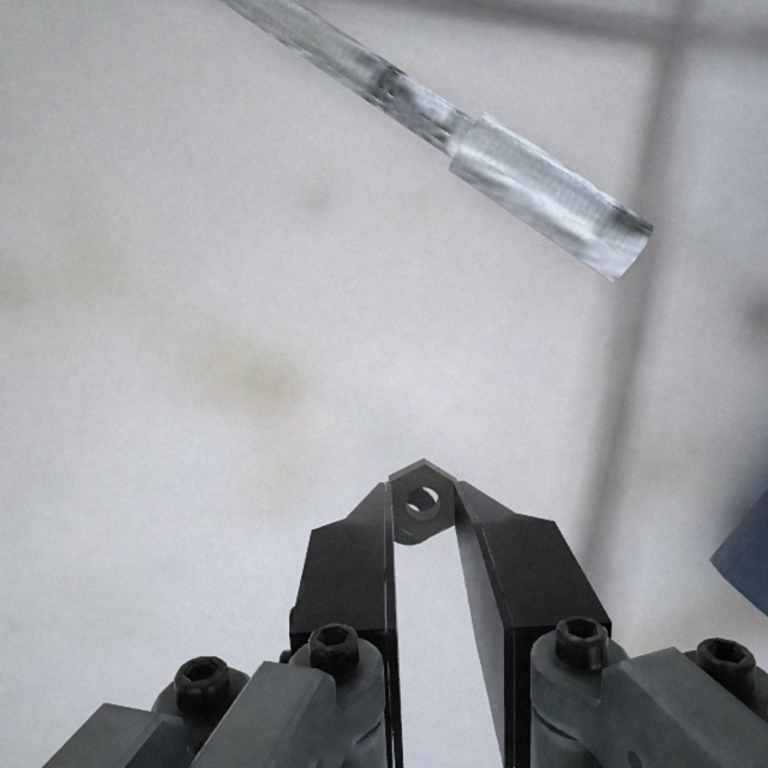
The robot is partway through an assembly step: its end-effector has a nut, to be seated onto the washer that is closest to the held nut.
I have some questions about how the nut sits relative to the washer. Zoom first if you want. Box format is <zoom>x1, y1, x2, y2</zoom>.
<zoom>330, 370, 540, 580</zoom>
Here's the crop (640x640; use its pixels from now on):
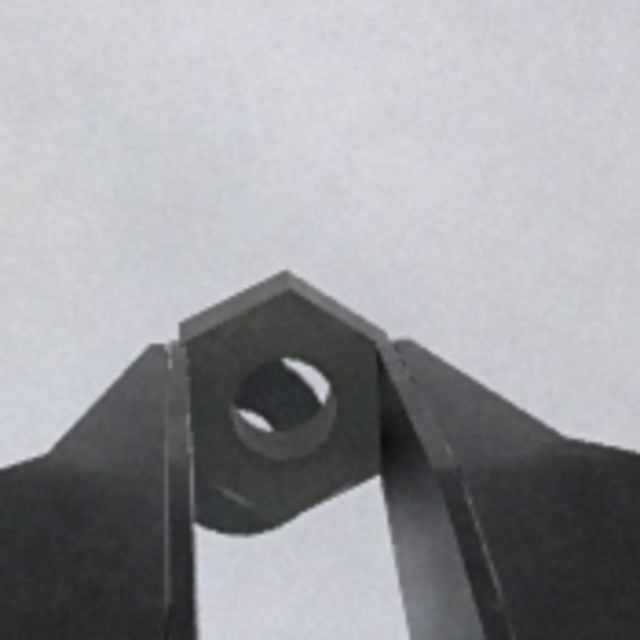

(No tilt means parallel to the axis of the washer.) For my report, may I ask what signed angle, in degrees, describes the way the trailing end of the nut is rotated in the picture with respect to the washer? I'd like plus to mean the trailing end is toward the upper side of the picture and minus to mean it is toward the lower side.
-9.7°

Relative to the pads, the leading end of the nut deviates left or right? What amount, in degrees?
left, 0.1°

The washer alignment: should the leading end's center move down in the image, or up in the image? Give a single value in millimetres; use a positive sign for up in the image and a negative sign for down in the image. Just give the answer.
-6

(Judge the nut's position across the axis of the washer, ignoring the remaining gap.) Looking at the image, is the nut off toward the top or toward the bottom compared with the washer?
It's off toward the top of the image.

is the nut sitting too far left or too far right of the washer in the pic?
too far right

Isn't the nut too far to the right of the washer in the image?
Yes
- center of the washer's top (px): (240, 446)
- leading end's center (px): (278, 381)
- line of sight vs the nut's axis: 18.3°
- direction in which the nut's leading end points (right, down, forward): [0.00, -0.15, 0.99]
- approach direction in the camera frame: [0.02, 0.02, 1.00]
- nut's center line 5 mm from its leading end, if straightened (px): (281, 392)
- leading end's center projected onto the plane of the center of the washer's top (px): (275, 368)
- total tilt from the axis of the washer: 9.8°
